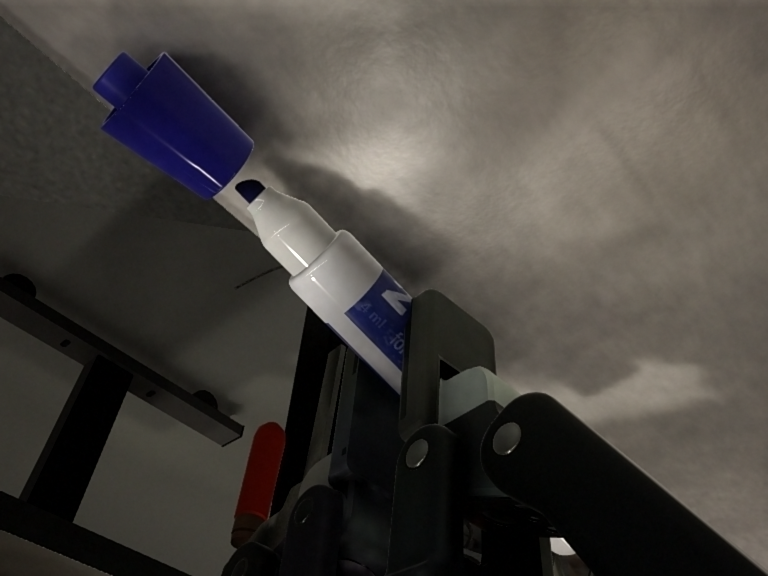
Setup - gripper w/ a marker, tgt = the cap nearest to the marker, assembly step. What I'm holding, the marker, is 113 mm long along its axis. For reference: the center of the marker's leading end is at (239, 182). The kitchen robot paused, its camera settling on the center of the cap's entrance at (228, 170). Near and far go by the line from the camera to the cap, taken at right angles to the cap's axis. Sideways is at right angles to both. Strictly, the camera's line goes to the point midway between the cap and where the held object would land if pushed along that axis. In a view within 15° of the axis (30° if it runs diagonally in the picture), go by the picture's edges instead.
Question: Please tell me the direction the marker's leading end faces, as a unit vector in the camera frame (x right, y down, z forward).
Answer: [-0.68, -0.71, -0.21]

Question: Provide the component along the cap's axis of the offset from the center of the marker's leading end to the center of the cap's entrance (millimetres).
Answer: 3.2 mm

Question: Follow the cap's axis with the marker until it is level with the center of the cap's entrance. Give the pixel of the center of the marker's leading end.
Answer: (226, 172)

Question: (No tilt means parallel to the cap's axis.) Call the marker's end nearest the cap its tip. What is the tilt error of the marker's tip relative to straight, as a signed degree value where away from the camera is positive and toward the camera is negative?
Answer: +17°

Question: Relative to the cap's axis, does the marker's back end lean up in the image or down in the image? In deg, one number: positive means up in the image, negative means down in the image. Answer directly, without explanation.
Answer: -6

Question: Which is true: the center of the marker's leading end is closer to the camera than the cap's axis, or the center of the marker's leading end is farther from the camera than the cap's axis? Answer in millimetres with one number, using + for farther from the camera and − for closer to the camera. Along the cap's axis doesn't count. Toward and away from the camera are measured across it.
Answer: 0.2
